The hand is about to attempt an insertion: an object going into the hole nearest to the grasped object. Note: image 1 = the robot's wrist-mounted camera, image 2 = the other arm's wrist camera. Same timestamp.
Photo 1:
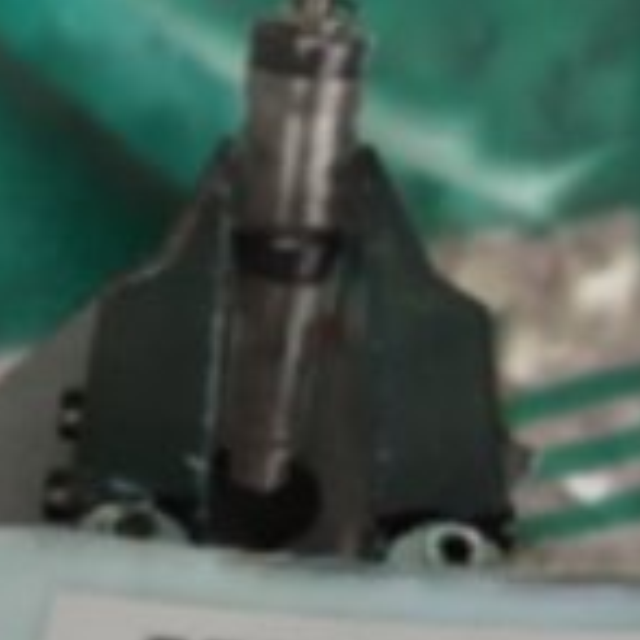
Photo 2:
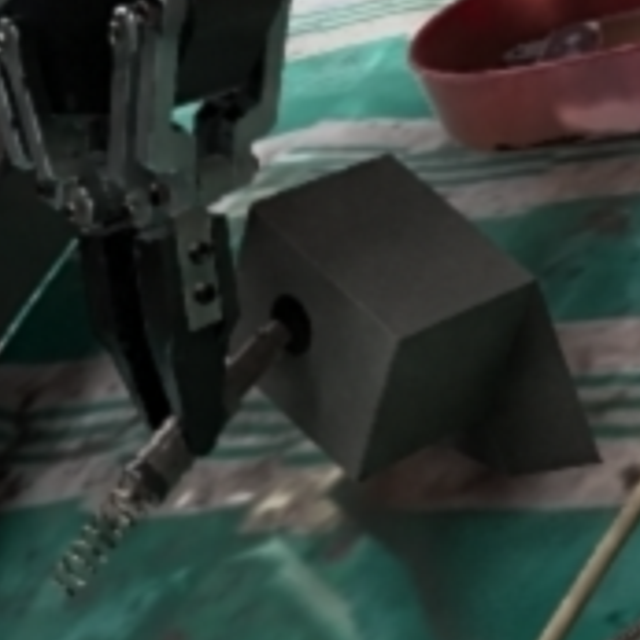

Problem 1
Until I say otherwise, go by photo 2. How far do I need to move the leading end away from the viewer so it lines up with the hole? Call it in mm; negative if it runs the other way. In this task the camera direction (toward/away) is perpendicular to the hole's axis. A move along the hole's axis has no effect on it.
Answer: 0
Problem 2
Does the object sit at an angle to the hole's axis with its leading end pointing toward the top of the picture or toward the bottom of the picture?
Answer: Up
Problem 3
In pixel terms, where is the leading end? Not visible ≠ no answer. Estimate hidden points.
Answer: (281, 330)
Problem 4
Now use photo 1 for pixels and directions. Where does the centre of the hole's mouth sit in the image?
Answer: (251, 495)
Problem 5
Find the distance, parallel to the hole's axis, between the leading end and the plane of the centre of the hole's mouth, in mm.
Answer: 3 mm
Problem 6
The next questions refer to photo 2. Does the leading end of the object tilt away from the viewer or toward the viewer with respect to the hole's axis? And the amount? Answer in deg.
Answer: Toward, 9°
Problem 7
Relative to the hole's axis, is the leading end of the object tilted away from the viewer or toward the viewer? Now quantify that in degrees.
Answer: Toward, 9°
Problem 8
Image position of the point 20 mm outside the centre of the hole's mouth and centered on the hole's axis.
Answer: (232, 352)
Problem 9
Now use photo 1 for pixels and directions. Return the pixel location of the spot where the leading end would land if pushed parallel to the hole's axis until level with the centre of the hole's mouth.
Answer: (255, 494)
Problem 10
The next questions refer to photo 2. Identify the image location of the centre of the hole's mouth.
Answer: (291, 325)
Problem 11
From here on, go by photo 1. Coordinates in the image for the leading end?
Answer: (257, 477)
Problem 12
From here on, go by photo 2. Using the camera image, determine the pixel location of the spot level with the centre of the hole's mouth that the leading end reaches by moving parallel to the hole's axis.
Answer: (290, 325)
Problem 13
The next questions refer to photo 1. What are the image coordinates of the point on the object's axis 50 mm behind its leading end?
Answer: (304, 79)
